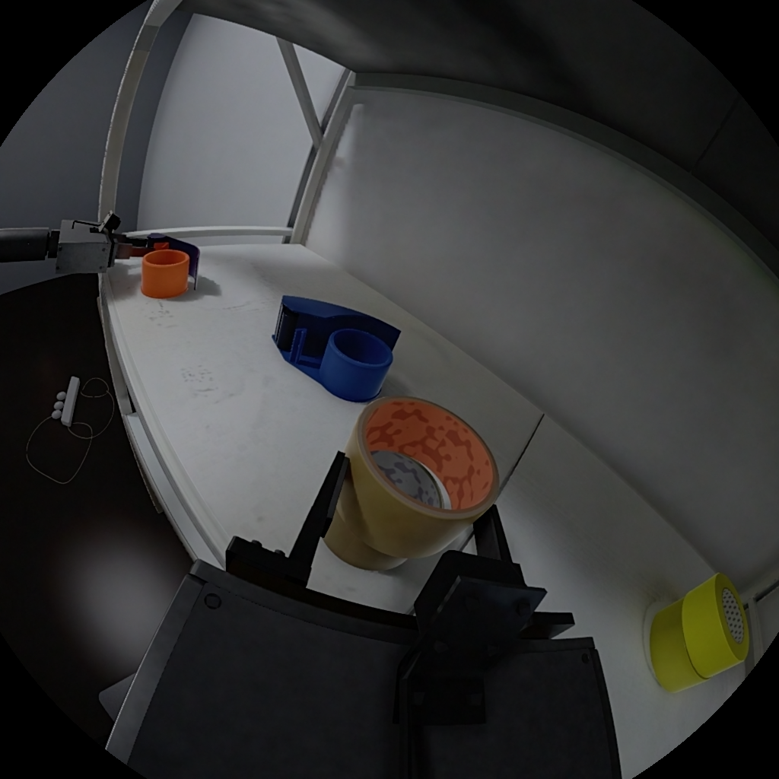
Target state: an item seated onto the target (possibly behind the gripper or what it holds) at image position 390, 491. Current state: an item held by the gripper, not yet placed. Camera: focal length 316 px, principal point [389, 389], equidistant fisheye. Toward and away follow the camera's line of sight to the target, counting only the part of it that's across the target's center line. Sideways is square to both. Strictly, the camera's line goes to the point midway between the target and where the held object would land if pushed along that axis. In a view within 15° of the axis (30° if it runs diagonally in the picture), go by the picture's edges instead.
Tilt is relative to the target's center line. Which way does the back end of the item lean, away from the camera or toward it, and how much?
Away from the camera, 2 degrees.
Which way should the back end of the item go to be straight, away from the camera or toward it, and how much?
Toward the camera, 2 degrees.
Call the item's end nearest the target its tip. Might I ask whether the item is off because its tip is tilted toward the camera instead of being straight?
Yes
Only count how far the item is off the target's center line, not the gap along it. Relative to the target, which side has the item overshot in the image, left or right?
Right
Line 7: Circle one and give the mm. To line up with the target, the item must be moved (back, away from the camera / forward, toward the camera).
Back, away from the camera, 10.8 mm
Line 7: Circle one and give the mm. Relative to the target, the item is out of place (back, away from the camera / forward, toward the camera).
Forward, toward the camera, 10.8 mm
